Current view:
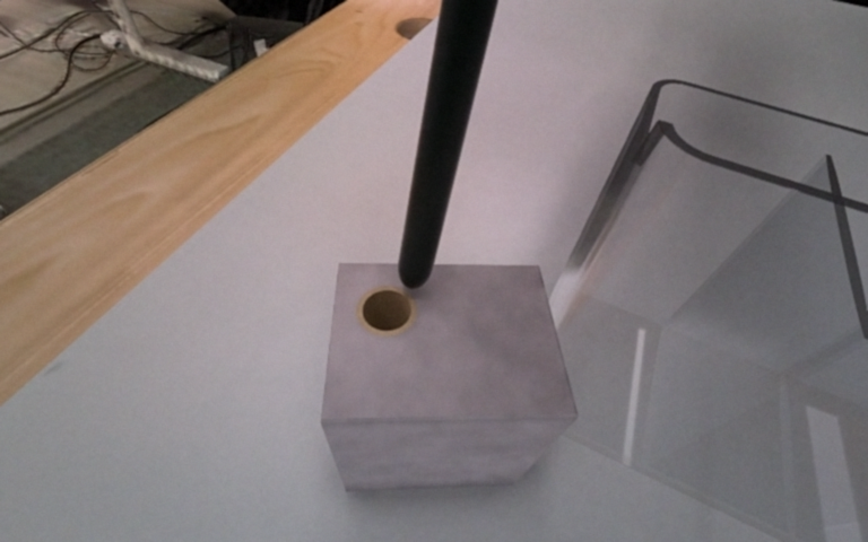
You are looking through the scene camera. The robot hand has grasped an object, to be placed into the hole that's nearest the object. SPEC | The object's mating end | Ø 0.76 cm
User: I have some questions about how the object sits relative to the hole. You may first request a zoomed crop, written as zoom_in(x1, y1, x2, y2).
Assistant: zoom_in(330, 190, 530, 390)
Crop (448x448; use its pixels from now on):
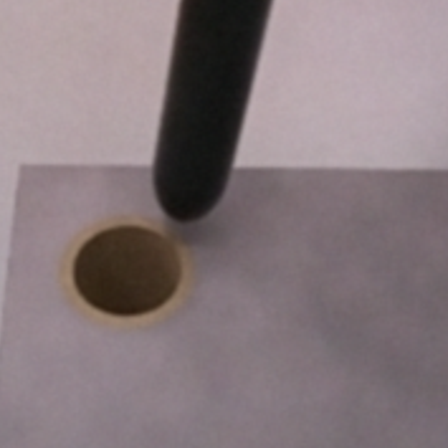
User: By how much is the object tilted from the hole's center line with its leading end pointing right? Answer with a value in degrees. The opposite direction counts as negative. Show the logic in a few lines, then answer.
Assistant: Leading end at [182, 215]
20 mm back along its center line: [215, 52]
If it were straight, that would be at [191, 71]
The difference has a component of 24.1 px right
At about 11.98 px/mm, that's 24.1 / 11.98 = 2.0 mm
Its rear end leans asin(2.0 / 20) = 6° that way, so its leading end points left
=> -6
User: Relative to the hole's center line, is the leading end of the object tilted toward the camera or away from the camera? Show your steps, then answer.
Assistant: If it were straight, the object would be seen about 37° from end-on
It's seen about 45° from end-on
Its rear end leans 45 - 37 = 8° away from the camera, so its leading end points toward the camera
=> Toward
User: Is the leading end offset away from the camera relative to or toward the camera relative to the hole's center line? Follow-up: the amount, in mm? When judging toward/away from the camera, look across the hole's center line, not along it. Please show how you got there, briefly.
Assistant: Leading end at [182, 215], hole at [127, 269]
Gap along the axis ≈ 1.5 mm
Pushed straight in, it lands at [181, 224]
Its miss has a component of 46.2 px away from the camera
Scale that way ≈ 8.42 px/mm
Offset = 46.2 / 8.42 = 5.5 mm
=> Away, 5.5 mm
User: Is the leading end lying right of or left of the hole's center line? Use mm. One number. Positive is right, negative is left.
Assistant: +5.2
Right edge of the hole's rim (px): [182, 270]
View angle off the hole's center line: 33°
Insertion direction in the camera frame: [-0.08, 0.62, 0.78]
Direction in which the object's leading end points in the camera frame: [-0.18, 0.71, 0.68]
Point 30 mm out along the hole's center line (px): [125, 38]
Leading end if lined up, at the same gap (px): [127, 260]
